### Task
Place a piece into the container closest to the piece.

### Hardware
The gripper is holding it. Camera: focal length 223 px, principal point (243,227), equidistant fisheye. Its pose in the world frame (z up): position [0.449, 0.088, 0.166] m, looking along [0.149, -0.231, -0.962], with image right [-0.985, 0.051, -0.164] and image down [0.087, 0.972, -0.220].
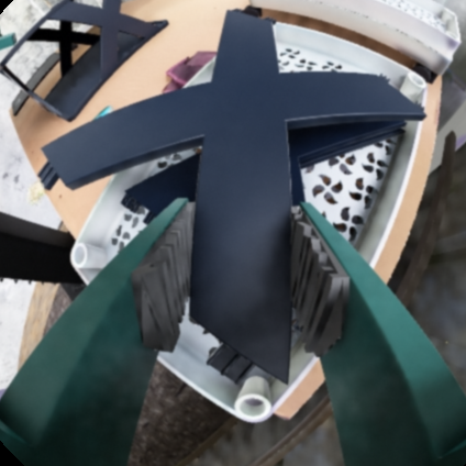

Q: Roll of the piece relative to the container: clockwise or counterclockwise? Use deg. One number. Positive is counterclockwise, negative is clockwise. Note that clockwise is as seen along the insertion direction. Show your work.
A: Across its leading end, its midline runs from (143,62) to (389,214)
Matched to the container, that would run from (135,68) to (393,202)
So it's rolled about 5° clockwise
So: -5
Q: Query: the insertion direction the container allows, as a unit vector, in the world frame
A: [0.00, 0.00, -1.00]
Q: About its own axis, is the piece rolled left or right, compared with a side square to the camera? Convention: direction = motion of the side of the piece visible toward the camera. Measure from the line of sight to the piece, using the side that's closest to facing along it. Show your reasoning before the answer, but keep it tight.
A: Across its leading end, its midline runs from (143,62) to (389,214)
Square to the camera, that would run from (95,120) to (393,133)
So it's rolled about 36° left
So: Left
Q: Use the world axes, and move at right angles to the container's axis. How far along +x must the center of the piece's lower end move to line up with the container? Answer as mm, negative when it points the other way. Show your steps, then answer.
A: Move right ≈ 7.9 mm, along [-1.00, -0.06, 0.00]
Move to the far side ≈ 7.4 mm, along [0.06, -1.00, 0.00]
x: 7.9 × -1.0 + 7.4 × 0.06 = -7.5 mm
So: -7.5
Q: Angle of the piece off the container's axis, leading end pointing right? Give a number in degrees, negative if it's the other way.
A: -11
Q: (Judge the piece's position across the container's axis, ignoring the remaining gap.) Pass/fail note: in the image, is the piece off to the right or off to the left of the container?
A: Off to the left
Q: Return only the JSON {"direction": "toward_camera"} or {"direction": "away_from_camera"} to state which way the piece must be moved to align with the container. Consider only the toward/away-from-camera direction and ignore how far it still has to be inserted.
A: {"direction": "away_from_camera"}
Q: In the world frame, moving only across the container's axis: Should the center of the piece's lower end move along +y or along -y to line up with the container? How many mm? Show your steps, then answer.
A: Move right ≈ 7.9 mm, along [-1.00, -0.06, 0.00]
Move to the far side ≈ 7.4 mm, along [0.06, -1.00, 0.00]
y: 7.9 × -0.06 + 7.4 × -1.0 = -7.9 mm
So: 7.9 mm -y
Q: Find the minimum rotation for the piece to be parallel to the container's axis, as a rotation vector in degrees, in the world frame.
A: [0, 11, 0]
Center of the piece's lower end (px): (245,109)
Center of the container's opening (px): (266,138)
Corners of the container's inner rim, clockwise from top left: (263,21), (425,80), (256,422), (70,257)
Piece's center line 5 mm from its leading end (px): (245,101)
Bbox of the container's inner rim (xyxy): [70, 21, 425, 422]
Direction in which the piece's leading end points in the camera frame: [-0.03, 0.23, 0.97]
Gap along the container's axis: 35.9 mm
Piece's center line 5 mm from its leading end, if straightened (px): (243,102)
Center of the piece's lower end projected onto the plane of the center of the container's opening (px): (255,150)
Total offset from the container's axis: 10.8 mm
